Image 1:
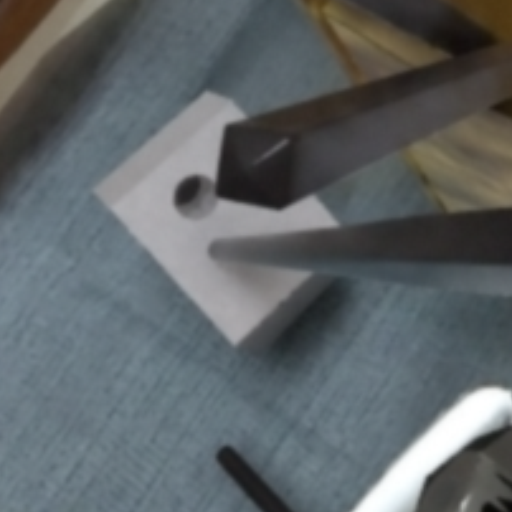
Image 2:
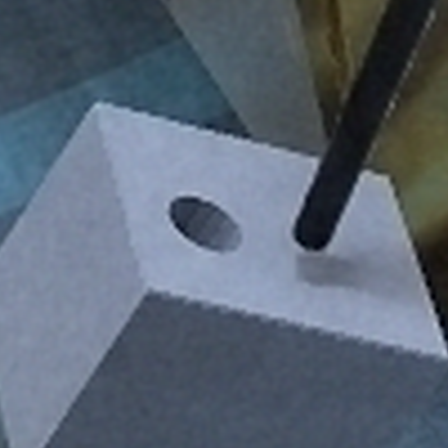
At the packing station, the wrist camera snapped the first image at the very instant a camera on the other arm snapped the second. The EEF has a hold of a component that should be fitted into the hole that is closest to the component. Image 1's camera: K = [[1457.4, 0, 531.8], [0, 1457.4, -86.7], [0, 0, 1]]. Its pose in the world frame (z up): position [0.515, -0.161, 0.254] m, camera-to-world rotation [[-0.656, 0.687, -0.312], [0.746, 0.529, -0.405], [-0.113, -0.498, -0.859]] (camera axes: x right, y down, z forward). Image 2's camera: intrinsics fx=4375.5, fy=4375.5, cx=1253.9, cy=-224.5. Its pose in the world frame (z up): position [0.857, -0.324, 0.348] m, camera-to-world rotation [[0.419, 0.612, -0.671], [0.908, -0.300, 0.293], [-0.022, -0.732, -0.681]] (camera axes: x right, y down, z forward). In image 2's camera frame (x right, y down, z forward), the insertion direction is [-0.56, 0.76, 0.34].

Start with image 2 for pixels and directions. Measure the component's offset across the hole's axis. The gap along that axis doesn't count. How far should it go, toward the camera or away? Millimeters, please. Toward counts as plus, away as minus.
+2 mm

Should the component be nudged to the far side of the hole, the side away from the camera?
No

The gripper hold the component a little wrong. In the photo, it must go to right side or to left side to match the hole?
Left side

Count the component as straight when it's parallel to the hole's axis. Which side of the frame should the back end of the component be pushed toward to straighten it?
Right

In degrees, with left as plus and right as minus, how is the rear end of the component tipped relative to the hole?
+9°
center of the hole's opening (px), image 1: (196, 197)
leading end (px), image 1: (218, 249)
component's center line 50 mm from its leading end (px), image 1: (268, 250)
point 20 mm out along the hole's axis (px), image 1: (214, 211)
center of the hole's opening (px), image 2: (205, 224)
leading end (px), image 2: (308, 241)
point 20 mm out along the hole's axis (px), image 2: (292, 94)
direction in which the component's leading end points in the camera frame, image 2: [-0.42, 0.84, 0.35]
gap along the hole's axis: 4 mm
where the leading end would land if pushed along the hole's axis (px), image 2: (292, 266)
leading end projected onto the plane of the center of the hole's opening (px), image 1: (214, 246)

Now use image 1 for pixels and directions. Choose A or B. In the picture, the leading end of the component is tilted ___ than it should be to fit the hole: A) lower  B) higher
A
